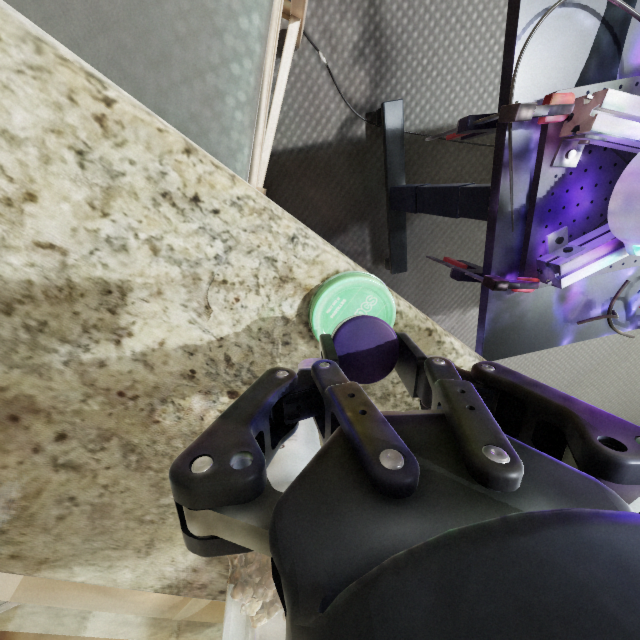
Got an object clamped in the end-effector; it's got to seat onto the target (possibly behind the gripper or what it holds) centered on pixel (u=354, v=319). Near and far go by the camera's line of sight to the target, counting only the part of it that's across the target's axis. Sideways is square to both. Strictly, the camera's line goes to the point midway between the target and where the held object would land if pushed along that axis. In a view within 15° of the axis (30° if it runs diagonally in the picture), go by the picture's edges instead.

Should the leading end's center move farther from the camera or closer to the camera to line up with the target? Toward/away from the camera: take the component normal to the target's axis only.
Farther
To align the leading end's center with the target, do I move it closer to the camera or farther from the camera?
Farther
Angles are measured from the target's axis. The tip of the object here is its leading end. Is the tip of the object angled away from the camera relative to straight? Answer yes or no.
yes
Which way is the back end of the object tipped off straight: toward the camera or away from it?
The back end is tipped toward the camera.
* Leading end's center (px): [360, 346]
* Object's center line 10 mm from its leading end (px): [364, 349]
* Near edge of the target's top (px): [334, 283]
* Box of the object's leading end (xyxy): [328, 314, 392, 378]
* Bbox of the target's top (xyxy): [311, 277, 396, 356]
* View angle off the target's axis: 29°
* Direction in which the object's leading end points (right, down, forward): [-0.05, -0.06, 1.00]
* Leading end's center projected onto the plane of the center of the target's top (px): [342, 313]
